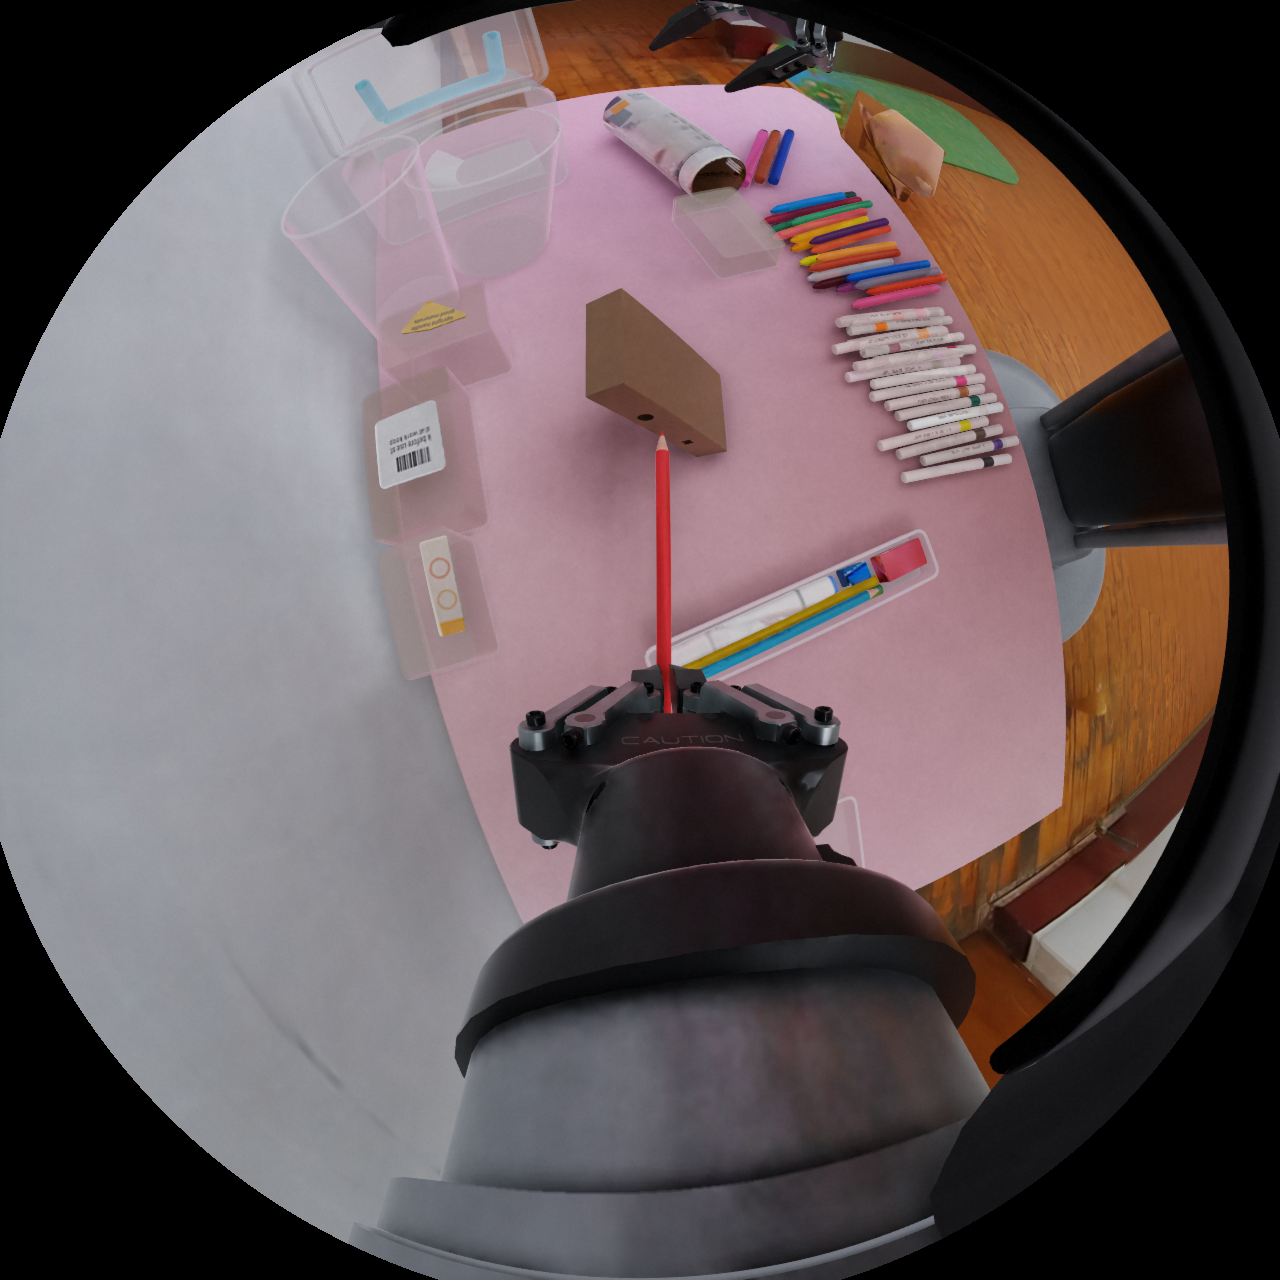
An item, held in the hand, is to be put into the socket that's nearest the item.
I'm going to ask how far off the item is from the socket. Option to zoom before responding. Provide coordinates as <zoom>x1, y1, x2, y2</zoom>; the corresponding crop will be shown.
<zoom>610, 380, 710, 480</zoom>
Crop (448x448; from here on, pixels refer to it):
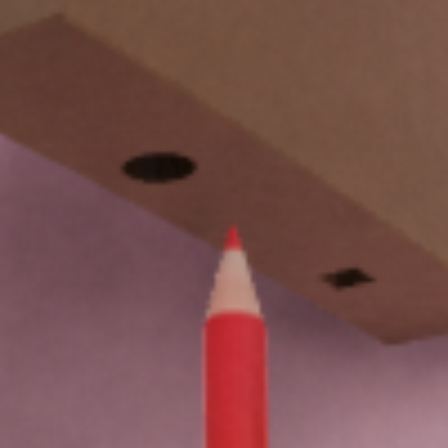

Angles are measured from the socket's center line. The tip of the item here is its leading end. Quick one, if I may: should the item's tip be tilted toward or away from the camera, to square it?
Toward

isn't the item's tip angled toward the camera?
no

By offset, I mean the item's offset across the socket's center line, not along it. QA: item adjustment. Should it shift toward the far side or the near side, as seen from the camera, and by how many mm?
Far side, 2 mm
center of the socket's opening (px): (159, 168)
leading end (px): (232, 228)
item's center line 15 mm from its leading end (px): (234, 338)
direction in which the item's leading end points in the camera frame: [0.00, -1.00, 0.02]

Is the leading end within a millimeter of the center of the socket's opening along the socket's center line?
no
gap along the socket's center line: 0.010 m
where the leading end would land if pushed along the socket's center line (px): (229, 157)
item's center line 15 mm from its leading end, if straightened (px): (238, 341)
